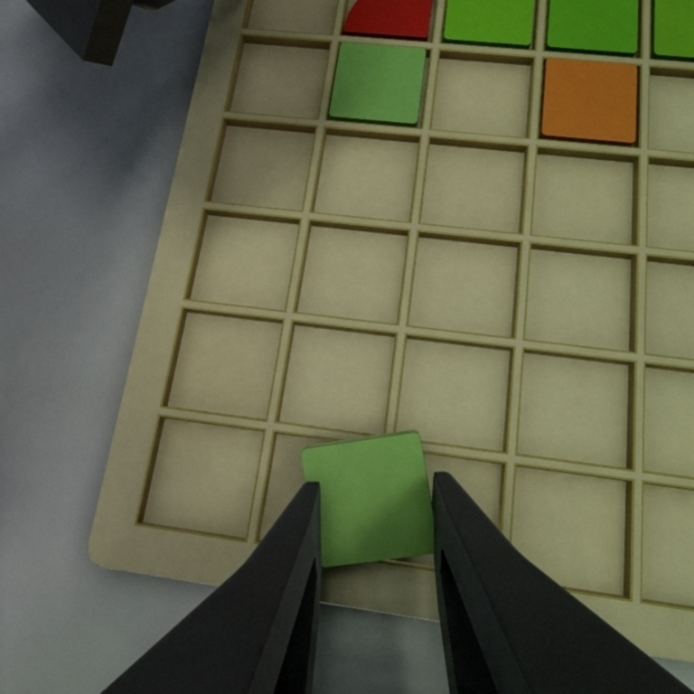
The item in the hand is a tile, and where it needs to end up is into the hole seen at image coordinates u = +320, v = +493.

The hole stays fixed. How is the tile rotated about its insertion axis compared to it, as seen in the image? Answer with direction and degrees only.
counterclockwise 16 degrees

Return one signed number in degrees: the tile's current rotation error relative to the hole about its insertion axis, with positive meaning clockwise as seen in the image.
-16

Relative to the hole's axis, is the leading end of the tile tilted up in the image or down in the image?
up

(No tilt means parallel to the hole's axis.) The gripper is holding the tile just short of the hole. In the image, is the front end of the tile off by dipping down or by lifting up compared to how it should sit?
up

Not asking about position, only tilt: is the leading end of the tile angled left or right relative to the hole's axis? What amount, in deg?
right, 3°

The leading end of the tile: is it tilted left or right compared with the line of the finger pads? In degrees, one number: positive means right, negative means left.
4

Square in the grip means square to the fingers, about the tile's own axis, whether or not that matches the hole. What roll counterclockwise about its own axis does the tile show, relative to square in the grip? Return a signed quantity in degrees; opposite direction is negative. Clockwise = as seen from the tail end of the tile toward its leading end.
9
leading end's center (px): (370, 495)
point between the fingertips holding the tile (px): (376, 500)
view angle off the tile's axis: 17°
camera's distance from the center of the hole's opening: 13.7 cm

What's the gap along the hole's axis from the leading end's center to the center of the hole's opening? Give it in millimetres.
Can't tell exactly when looking along the axis: roughly 13 to 28 mm. A look from the side would settle it.
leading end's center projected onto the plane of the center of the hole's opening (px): (370, 493)
